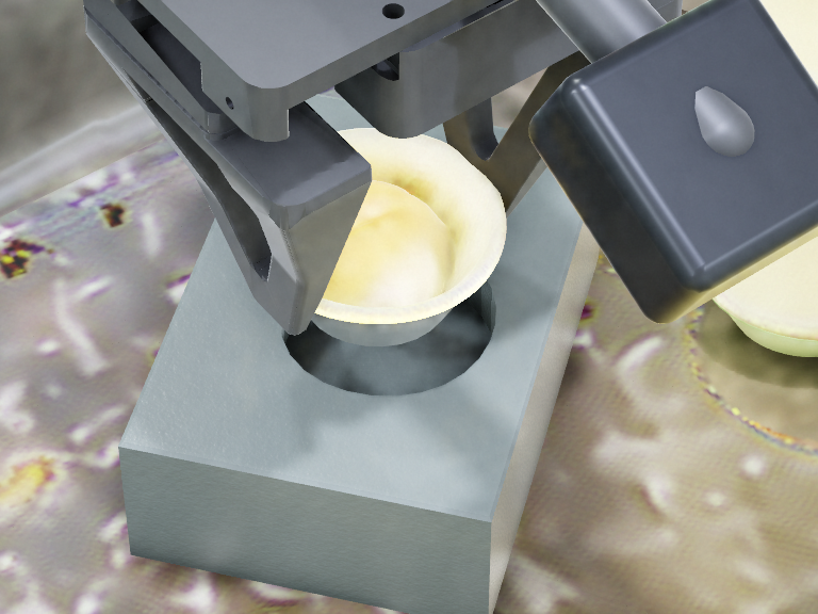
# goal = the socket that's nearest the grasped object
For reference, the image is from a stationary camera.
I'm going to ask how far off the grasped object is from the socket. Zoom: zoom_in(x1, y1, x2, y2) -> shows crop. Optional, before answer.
zoom_in(160, 140, 600, 580)
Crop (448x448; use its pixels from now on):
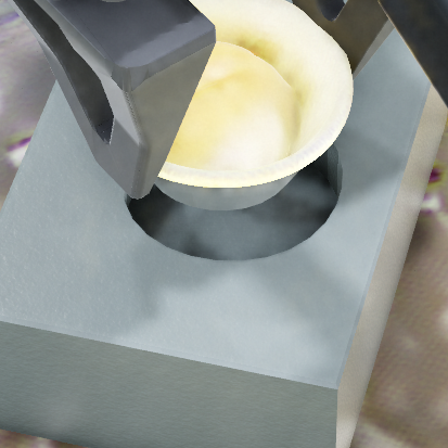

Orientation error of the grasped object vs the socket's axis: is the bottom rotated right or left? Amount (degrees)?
1° left
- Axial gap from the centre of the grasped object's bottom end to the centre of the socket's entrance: 2.3 mm
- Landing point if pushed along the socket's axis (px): [220, 161]
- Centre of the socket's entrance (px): [231, 176]

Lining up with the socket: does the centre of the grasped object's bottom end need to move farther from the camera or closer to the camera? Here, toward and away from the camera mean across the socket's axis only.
Closer

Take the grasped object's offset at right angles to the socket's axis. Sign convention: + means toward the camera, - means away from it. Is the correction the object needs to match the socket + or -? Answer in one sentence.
The correction is +.
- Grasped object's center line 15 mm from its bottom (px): [221, 105]
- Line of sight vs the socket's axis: 42°
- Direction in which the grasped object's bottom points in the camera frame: [-0.02, 0.66, 0.75]

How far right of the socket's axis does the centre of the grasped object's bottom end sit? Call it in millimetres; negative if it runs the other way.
-2.2
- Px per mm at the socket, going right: 4.8
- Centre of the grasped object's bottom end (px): [220, 154]

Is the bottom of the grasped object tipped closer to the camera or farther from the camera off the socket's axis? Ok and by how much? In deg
1° farther
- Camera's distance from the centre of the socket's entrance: 61.7 cm
